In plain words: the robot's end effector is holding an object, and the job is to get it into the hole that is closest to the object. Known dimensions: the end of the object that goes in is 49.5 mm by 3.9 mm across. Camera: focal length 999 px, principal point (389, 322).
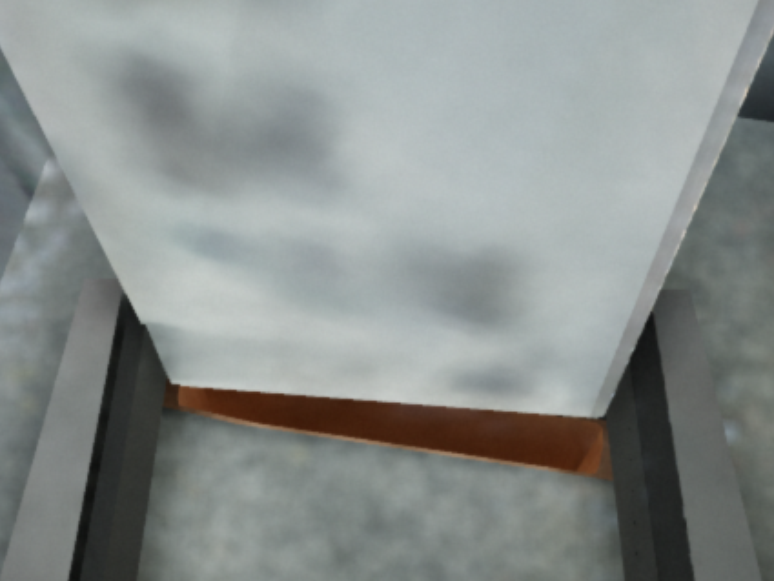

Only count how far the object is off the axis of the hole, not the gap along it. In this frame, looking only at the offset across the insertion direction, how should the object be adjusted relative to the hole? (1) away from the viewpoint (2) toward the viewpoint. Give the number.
1

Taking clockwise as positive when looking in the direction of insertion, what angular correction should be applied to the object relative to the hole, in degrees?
3°

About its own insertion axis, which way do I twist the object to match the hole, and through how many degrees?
Clockwise, through 3 degrees.

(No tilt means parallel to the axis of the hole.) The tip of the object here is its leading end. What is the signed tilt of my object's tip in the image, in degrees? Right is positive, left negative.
3°

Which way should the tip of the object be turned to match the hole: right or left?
Left

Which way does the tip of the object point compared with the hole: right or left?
Right
